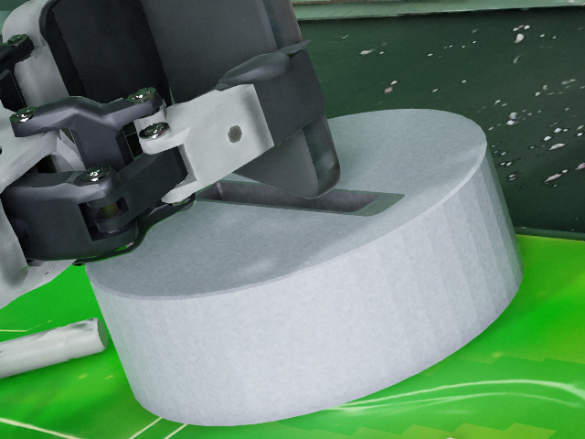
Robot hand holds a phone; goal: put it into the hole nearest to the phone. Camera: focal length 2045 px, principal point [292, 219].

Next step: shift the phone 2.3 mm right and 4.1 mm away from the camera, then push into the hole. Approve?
No. That move goes the wrong way. Swing the phone's tail end 3 degrees away from the camera, pivoting on its bottom. Roll it 10 degrees counterclockwise, as seen from its tail end. Shift the phone 2.3 mm right and 4.1 mm toward the camera. Then push it straight in.
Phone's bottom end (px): [269, 178]
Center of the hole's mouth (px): [283, 196]
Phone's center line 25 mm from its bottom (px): [246, 107]
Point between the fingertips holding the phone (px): [245, 45]
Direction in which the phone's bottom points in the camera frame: [0.28, 0.87, 0.40]
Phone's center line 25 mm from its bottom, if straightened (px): [244, 106]
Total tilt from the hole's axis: 4 degrees
